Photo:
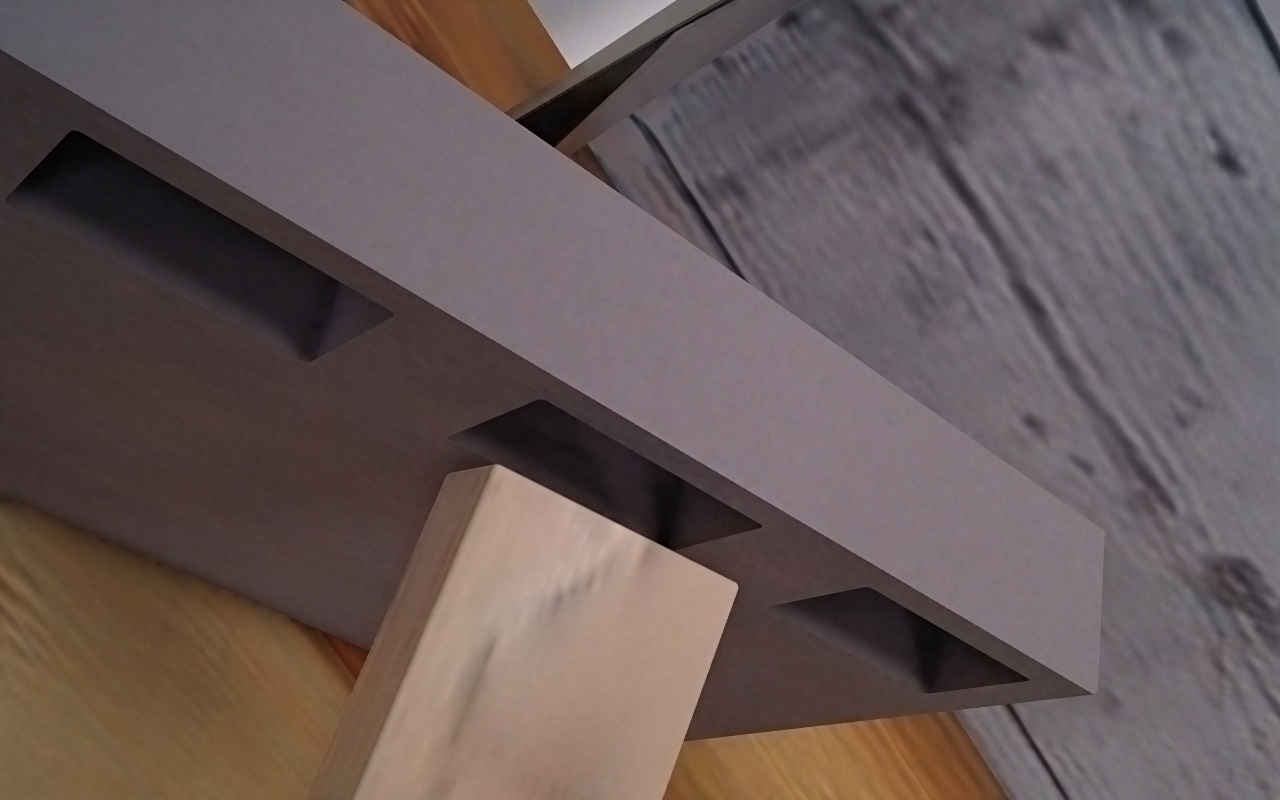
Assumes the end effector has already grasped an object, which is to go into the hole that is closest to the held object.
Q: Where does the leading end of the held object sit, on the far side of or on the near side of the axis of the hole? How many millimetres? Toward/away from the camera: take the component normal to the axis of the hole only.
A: 1.9 mm to the near side
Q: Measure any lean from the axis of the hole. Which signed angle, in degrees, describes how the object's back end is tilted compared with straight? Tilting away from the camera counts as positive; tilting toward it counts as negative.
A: +11°
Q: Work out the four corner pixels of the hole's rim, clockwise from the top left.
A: x=445, y=437, x=541, y=398, x=765, y=526, x=662, y=553
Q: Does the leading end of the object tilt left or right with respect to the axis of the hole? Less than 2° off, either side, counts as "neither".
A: right
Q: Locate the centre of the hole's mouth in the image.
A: x=607, y=482
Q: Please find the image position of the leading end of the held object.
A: x=593, y=526
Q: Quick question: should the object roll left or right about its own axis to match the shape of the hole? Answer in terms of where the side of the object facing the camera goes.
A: right
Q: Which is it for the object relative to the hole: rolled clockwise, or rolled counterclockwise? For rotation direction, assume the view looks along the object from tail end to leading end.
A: counterclockwise
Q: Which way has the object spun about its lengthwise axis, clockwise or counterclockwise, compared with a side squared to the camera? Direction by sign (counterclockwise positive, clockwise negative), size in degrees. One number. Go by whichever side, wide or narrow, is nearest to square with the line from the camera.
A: -22
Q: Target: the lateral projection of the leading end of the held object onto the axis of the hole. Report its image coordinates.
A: x=595, y=534
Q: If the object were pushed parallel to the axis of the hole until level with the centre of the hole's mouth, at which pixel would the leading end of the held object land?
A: x=605, y=474
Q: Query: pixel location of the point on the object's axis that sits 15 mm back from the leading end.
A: x=537, y=665
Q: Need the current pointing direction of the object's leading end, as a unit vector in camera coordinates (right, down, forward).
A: [0.36, -0.89, 0.29]
